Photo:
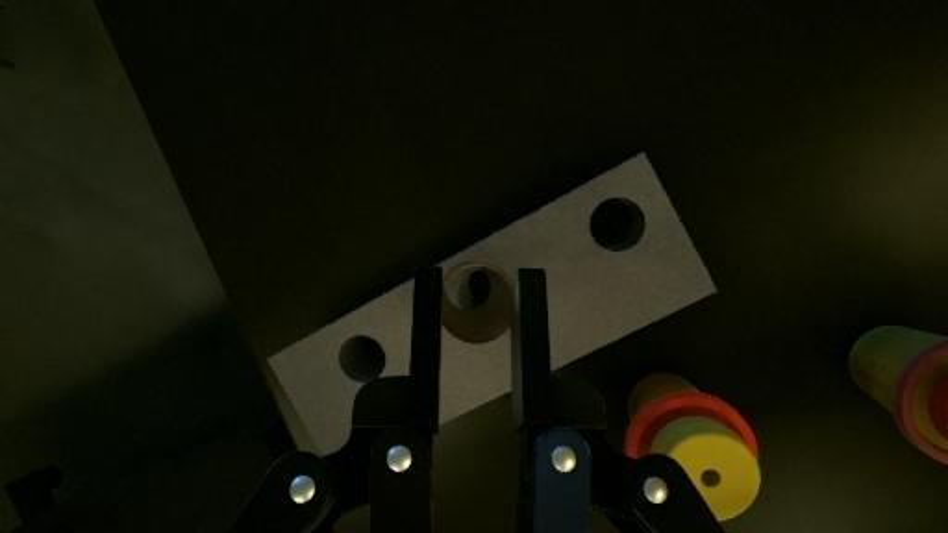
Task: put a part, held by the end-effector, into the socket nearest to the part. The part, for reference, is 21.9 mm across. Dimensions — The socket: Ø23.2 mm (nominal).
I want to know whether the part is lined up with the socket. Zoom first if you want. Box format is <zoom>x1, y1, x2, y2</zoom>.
<zoom>370, 220, 560, 410</zoom>
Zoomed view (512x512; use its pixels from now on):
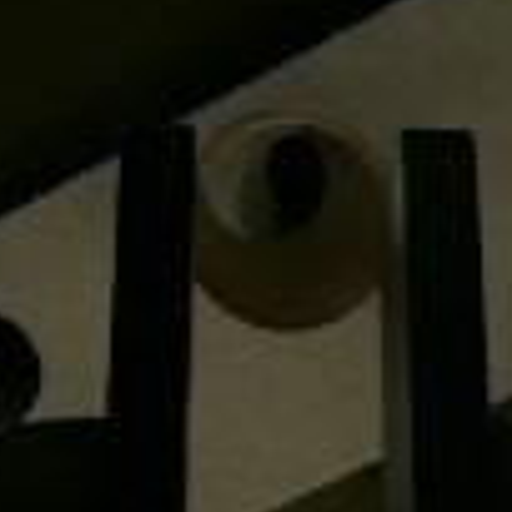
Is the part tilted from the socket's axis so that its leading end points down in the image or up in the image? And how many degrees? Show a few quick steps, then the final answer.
Leading end at (264, 179)
50 mm back along its center line: (276, 199)
If it were straight, that would be at (202, 243)
The difference has a component of 44.2 px up in the image
At about 7.86 px/mm, that's 44.2 / 7.86 = 5.6 mm
Its rear end leans asin(5.6 / 50) = 6° that way, so its leading end points down in the image
Answer: down, 6 deg
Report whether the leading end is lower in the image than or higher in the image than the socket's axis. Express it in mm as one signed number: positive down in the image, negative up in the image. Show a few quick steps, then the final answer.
Leading end at (264, 179), socket at (305, 202)
Gap along the axis ≈ 10.8 mm
Pushed straight in, it lands at (274, 168)
Its miss has a component of 32.3 px up in the image
Scale that way ≈ 5.86 px/mm
Offset = 32.3 / 5.86 = 5.5 mm
Answer: -5.5
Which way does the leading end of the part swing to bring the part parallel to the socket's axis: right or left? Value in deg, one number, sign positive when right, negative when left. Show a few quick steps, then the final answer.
Leading end at (264, 179)
50 mm back along its center line: (276, 199)
If it were straight, that would be at (202, 243)
The difference has a component of 72.5 px right
At about 7.96 px/mm, that's 72.5 / 7.96 = 9.1 mm
Its rear end leans asin(9.1 / 50) = 10° that way, so its leading end points left
Answer: 10
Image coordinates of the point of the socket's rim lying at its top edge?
(305, 133)
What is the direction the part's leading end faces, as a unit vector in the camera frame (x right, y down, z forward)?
[-0.04, -0.01, 1.00]
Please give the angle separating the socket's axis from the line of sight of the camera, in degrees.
13 deg
